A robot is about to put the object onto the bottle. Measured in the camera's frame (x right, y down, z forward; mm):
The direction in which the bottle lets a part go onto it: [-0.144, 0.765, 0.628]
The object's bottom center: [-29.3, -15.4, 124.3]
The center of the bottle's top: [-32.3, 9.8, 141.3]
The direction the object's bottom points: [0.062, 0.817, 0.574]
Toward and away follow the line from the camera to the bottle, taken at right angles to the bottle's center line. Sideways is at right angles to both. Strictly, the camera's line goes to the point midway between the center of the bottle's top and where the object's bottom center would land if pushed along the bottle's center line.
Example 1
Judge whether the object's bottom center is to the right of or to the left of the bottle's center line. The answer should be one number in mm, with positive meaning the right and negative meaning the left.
-0.8
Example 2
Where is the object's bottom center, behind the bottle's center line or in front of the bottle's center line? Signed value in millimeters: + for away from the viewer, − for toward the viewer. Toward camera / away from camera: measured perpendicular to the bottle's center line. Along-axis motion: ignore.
+3.0
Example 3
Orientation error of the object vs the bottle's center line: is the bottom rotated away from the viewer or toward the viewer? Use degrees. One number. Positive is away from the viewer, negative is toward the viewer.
-6.4
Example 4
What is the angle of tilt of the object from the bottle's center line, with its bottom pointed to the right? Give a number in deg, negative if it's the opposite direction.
+10.9
